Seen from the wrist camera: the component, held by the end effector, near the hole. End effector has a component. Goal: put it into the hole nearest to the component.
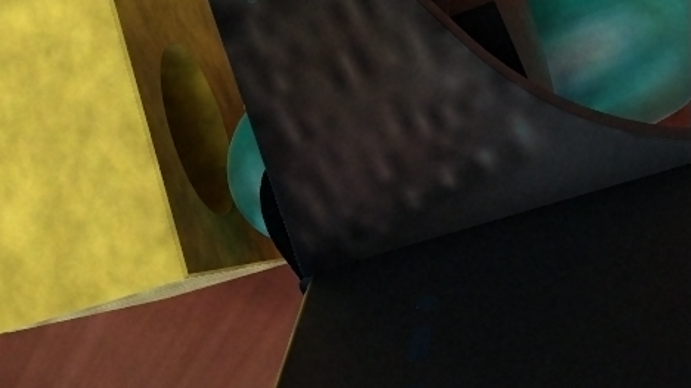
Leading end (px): (233, 195)
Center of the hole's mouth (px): (198, 127)
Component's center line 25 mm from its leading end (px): (382, 136)
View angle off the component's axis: 77°
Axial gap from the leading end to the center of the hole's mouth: 1 mm
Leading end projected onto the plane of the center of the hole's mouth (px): (229, 197)
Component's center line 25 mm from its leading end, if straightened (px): (384, 148)
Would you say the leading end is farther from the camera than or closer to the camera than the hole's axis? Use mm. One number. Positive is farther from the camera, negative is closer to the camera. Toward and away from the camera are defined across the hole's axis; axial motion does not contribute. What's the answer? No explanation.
3
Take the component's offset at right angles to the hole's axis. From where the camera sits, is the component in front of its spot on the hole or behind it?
behind
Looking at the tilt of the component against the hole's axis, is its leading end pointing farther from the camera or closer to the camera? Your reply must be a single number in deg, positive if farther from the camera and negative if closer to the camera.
-6
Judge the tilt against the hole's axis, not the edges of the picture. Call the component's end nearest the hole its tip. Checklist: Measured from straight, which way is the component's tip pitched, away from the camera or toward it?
The tip is pitched 6° toward the camera.
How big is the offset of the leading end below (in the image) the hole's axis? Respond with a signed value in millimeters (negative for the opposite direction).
12
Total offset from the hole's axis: 12 mm
